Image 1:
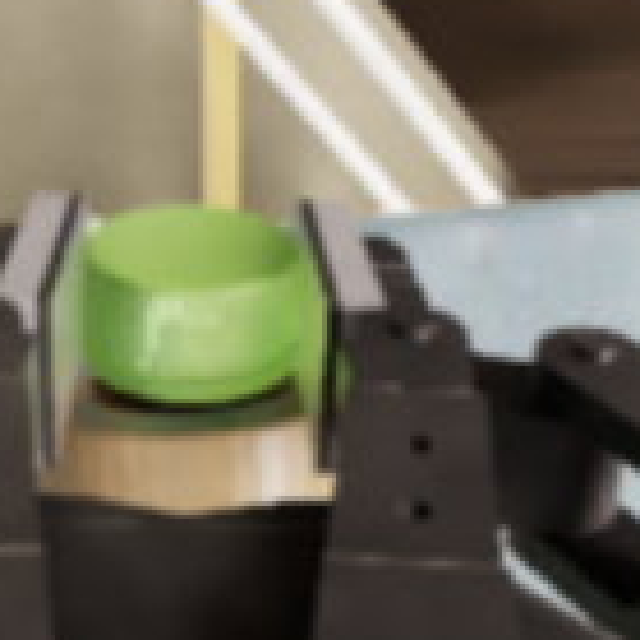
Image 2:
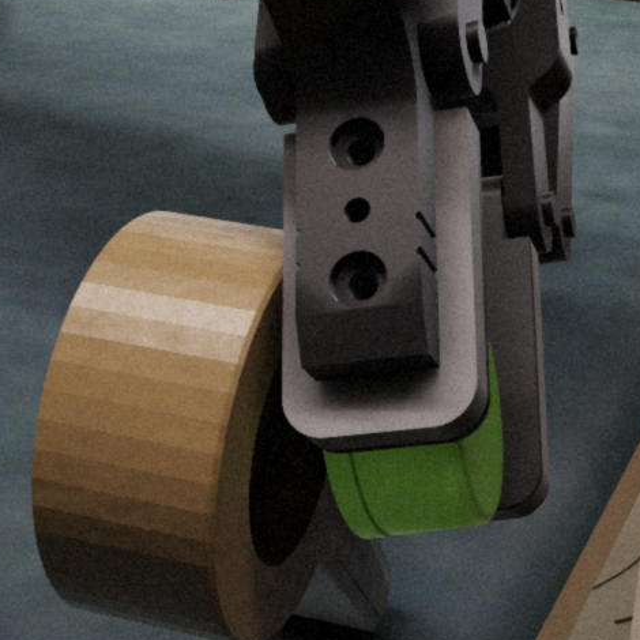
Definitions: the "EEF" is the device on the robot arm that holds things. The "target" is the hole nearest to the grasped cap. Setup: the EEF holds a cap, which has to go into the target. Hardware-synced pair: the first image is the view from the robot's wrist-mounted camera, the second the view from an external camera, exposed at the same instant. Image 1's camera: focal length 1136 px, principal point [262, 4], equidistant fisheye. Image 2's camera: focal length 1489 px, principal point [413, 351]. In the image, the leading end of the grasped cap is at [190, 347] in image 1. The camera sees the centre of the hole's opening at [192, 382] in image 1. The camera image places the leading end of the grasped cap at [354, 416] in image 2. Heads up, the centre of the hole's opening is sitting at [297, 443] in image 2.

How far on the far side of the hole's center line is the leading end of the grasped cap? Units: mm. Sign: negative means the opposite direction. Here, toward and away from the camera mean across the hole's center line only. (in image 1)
-5
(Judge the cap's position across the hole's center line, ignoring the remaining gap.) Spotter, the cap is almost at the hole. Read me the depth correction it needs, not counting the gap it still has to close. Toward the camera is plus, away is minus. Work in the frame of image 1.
-5 mm
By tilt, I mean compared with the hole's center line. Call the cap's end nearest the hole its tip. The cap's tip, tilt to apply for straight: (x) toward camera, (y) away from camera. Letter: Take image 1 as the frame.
x
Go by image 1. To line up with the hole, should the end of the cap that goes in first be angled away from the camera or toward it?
toward
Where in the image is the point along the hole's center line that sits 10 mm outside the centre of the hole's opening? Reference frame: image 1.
[187, 314]
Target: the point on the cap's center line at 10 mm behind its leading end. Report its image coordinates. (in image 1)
[191, 282]
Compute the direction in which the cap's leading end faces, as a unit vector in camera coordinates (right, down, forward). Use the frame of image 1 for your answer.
[-0.04, 0.98, 0.19]
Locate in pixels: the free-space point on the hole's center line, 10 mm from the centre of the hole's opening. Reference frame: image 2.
[374, 458]
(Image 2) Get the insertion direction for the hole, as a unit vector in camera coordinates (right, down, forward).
[-0.96, -0.17, 0.24]
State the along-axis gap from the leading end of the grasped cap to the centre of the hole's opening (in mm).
6
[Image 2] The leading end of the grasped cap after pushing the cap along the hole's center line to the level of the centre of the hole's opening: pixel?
[306, 406]
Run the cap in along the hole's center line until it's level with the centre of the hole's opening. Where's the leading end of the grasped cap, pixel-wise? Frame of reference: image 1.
[193, 391]
